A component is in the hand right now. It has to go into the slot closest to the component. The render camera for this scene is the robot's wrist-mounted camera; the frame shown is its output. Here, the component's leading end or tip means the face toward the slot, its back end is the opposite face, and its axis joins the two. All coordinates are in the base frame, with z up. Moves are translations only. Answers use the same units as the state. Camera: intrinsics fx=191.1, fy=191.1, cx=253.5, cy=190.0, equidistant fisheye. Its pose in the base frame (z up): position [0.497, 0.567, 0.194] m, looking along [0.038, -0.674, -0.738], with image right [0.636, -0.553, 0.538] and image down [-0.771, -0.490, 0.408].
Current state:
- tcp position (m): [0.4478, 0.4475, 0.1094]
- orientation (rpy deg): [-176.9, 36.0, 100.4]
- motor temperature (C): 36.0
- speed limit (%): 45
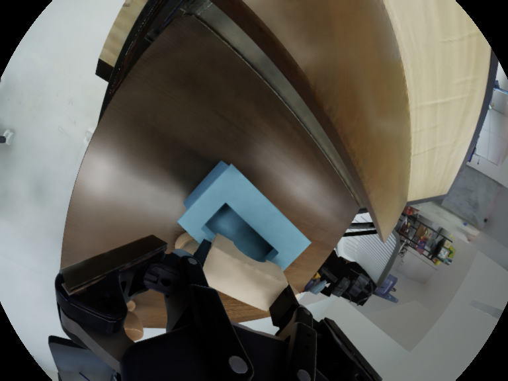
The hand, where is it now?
[0.4478, 0.4475, 0.1094]

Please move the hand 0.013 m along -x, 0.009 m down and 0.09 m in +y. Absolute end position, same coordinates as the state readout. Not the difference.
[0.4348, 0.5375, 0.1004]
